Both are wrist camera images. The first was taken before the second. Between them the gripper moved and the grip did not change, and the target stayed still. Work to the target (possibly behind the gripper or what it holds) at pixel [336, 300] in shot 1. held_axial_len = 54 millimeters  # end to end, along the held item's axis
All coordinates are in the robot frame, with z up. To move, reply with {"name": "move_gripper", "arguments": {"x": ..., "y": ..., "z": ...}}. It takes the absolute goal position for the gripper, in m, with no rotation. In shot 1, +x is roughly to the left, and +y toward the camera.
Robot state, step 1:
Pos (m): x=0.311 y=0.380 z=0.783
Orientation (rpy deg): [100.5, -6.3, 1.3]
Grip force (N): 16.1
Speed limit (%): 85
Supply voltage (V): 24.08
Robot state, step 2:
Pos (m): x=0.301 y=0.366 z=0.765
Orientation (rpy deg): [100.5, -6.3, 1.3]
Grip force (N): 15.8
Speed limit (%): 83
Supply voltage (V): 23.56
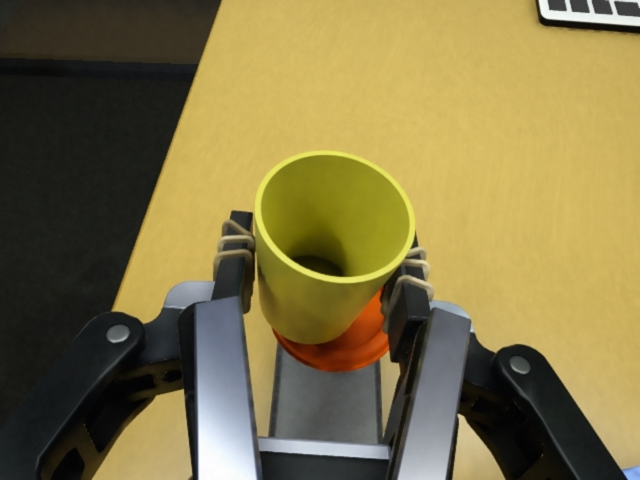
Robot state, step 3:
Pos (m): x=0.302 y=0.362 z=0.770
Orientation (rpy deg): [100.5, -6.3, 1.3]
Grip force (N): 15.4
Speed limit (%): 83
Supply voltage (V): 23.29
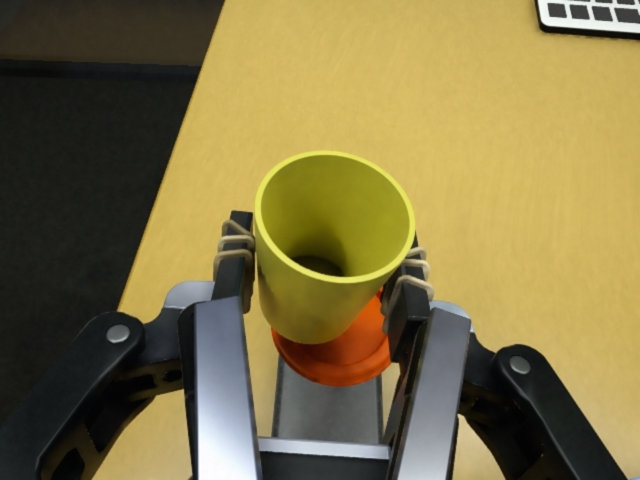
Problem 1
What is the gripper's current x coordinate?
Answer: 0.302
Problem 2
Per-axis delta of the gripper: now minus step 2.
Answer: x=0.001 y=-0.004 z=0.005
